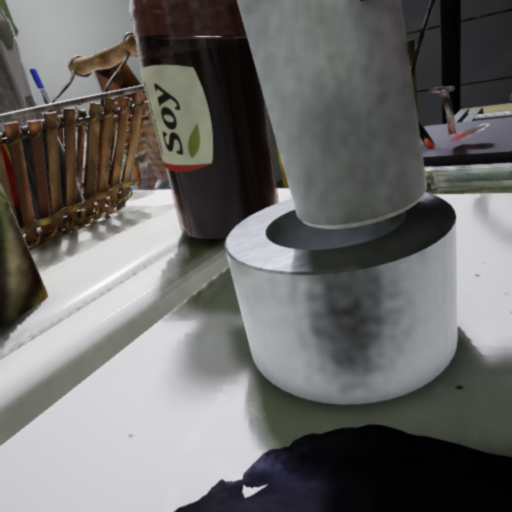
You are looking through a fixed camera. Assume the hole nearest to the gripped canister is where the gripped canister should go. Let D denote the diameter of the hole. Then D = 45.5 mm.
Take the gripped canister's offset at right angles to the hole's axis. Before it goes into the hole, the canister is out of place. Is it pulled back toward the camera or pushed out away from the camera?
Pushed out

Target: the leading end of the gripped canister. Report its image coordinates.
(360, 204)

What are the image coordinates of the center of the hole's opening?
(332, 220)

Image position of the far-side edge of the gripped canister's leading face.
(356, 186)

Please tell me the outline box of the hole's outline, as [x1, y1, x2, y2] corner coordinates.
[265, 197, 404, 249]

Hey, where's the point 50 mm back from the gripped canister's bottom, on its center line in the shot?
(324, 41)

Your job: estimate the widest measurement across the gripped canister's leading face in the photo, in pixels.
128 px

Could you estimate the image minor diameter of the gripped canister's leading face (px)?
42 px

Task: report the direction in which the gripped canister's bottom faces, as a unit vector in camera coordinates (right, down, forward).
[0.30, 0.87, 0.38]

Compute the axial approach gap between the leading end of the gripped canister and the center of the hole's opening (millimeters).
3.6 mm

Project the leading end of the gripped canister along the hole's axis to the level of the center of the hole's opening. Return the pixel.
(361, 214)

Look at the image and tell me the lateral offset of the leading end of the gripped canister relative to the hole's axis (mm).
9.8 mm
